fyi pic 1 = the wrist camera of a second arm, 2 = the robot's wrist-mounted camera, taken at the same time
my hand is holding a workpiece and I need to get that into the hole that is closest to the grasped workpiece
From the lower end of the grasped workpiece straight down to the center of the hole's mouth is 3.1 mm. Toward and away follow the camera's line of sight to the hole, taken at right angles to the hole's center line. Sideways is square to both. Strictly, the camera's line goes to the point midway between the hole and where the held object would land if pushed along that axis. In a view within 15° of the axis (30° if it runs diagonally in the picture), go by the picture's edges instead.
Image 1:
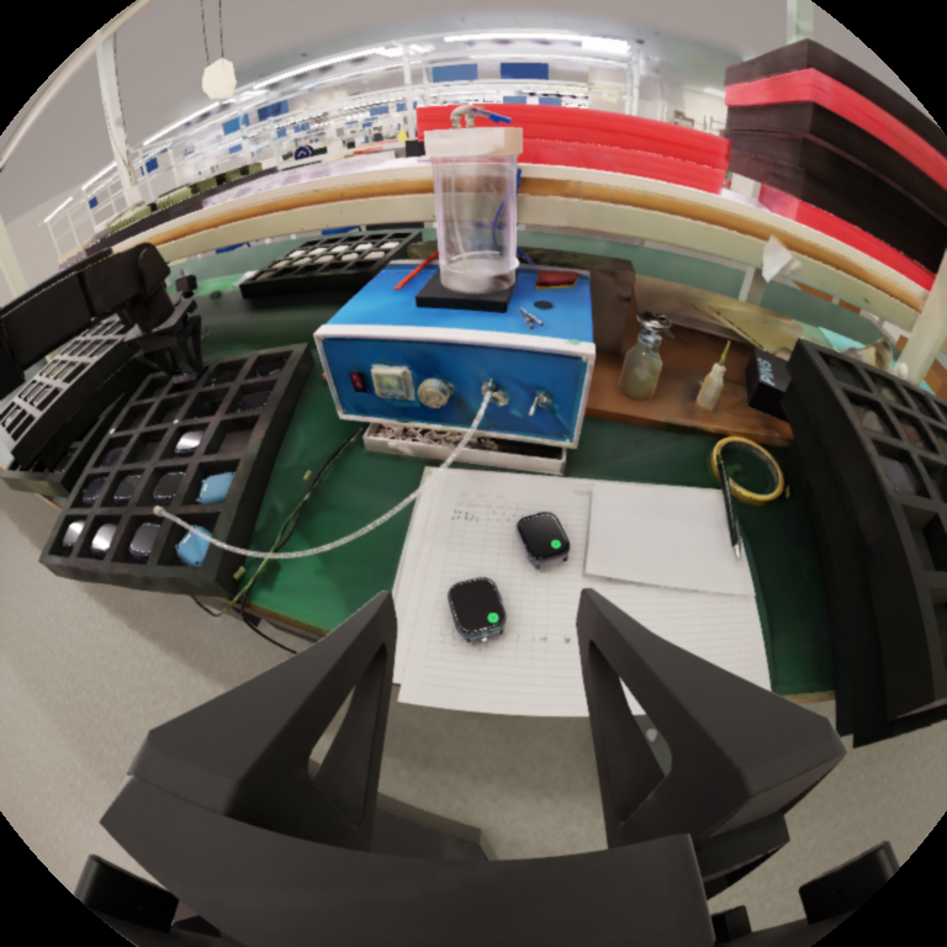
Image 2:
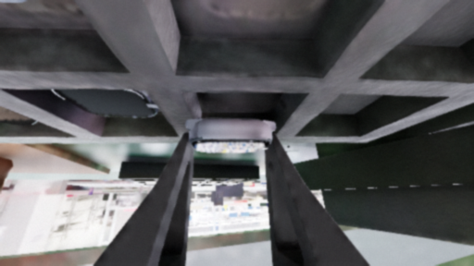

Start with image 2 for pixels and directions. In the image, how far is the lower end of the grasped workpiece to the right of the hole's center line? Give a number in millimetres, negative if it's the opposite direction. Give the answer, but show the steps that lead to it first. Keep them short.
Leading end at (229, 125), hole at (241, 120)
Gap along the axis ≈ 3.1 mm
Pushed straight in, it lands at (229, 120)
Its miss has a component of 11.3 px to the left
Scale that way ≈ 1.62 px/mm
Offset = 11.3 / 1.62 = 7.0 mm
So: -7.0
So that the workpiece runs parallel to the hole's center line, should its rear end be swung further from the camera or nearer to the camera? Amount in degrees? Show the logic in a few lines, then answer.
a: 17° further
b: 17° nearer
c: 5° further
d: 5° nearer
Leading end at (229, 125)
10 mm back along its center line: (230, 141)
If it were straight, that would be at (230, 140)
The difference has a component of 0.4 px further from the camera
At about 0.52 px/mm, that's 0.4 / 0.52 = 0.8 mm
Its rear end leans asin(0.8 / 10) = 5° that way, so its leading end points nearer to the camera
So: d
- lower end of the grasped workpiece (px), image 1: (190, 377)
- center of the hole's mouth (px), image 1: (187, 379)
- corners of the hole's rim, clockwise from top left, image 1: (182, 371), (210, 364), (194, 389), (165, 395)
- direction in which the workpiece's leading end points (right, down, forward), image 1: [0.04, 0.72, 0.70]
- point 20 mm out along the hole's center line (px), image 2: (242, 151)
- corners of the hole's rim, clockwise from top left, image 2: (179, 91), (310, 92), (275, 136), (200, 136)
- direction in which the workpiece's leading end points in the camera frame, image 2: [-0.02, -0.96, 0.27]
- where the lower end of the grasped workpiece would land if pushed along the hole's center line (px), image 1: (191, 378)
